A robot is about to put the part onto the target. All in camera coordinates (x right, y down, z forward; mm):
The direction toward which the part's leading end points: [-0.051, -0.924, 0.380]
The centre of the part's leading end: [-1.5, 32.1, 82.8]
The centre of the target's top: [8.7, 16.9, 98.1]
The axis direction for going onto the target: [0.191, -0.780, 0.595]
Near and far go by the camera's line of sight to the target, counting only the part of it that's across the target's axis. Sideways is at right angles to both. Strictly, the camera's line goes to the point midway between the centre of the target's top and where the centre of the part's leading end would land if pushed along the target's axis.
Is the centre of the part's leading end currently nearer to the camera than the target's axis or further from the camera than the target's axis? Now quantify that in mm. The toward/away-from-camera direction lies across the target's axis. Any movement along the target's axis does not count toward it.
3 mm nearer
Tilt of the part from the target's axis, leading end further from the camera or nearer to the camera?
Nearer
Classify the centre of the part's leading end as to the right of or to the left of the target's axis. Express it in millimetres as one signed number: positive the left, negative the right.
6
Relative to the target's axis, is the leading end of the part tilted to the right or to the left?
Left
